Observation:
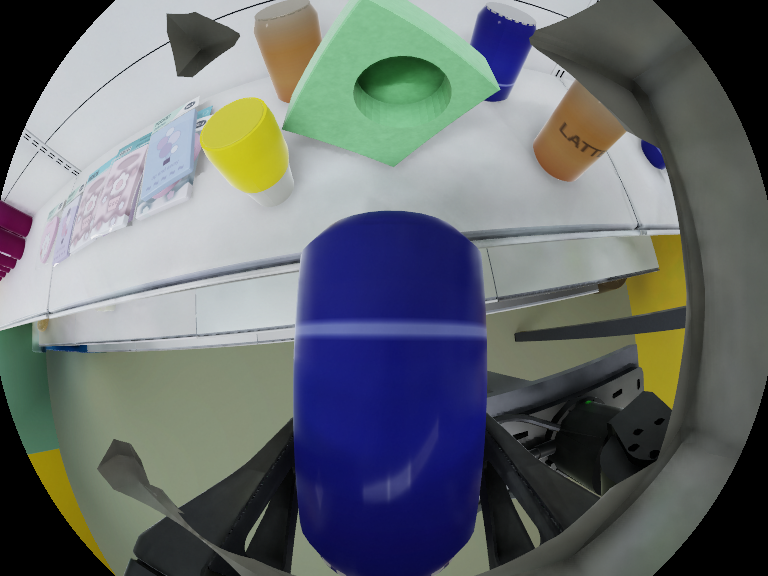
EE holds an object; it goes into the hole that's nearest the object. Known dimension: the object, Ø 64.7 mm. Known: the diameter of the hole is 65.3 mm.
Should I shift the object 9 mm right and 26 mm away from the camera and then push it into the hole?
Yes. It's already straight, so go ahead.
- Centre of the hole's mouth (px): (402, 95)
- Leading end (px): (391, 244)
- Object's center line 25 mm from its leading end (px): (391, 311)
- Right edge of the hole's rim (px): (451, 95)
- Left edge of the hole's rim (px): (353, 98)
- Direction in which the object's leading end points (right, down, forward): [0.01, -0.97, 0.23]
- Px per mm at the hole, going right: 1.5
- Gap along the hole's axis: 119 mm
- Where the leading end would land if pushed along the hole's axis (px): (386, 65)
